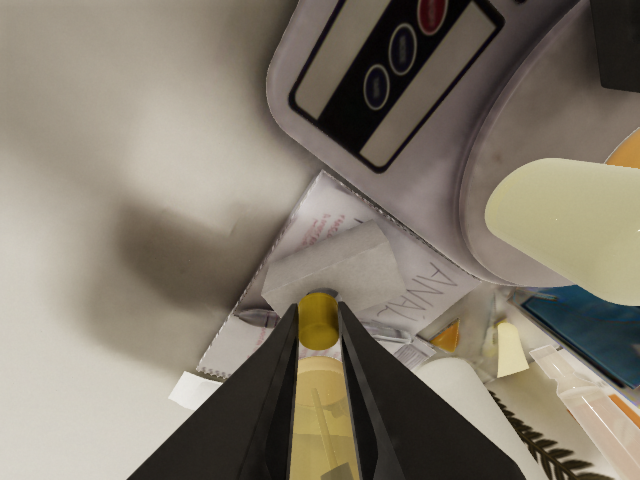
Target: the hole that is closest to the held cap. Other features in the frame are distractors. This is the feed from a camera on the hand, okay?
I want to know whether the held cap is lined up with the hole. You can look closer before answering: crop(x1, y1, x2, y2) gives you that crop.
crop(270, 270, 370, 370)
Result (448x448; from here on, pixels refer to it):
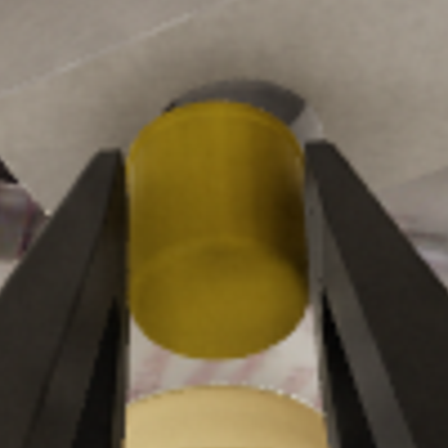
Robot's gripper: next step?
Shift the held cap 2.8 mm right and 4.9 mm away from the camera. Then push it straight in.
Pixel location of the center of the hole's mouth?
(236, 146)
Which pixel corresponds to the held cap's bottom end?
(215, 168)
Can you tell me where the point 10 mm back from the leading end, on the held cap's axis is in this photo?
(217, 235)
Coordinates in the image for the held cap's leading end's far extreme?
(220, 231)
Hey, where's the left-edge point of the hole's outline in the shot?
(149, 152)
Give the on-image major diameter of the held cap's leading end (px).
179 px
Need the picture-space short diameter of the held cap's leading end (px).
131 px
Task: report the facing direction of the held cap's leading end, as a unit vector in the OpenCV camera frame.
[-0.03, -0.46, 0.89]
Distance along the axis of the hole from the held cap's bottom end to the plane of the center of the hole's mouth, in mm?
8.3 mm
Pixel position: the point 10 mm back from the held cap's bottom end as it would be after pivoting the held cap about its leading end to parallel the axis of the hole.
(218, 236)
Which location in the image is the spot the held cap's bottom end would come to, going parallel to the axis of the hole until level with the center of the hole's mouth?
(213, 120)
